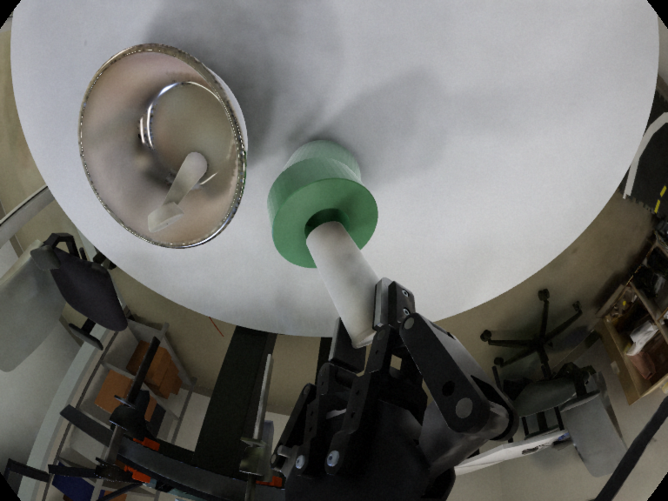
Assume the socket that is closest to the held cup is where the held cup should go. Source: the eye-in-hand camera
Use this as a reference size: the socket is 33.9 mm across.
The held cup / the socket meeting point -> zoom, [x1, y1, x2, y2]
[200, 180, 390, 370]
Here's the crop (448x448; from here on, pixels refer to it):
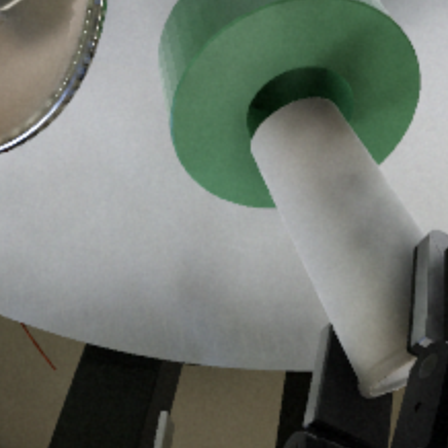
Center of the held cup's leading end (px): [294, 130]
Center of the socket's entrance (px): [301, 114]
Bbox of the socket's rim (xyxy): [246, 66, 353, 157]
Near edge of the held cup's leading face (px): [283, 105]
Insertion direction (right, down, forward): [-0.29, -0.64, 0.71]
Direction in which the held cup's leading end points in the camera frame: [-0.44, -0.77, 0.47]
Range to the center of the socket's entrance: 19.8 cm
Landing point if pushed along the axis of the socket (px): [288, 117]
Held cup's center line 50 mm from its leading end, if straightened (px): [349, 254]
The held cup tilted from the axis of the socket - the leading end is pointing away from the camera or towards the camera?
Towards
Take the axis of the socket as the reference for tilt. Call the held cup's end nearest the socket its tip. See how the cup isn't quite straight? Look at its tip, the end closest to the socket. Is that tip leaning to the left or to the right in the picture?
Left
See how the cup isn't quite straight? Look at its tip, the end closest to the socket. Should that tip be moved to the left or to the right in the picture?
Right
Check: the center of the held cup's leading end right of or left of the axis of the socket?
Left
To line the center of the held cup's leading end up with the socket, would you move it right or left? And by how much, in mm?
Right, 4 mm
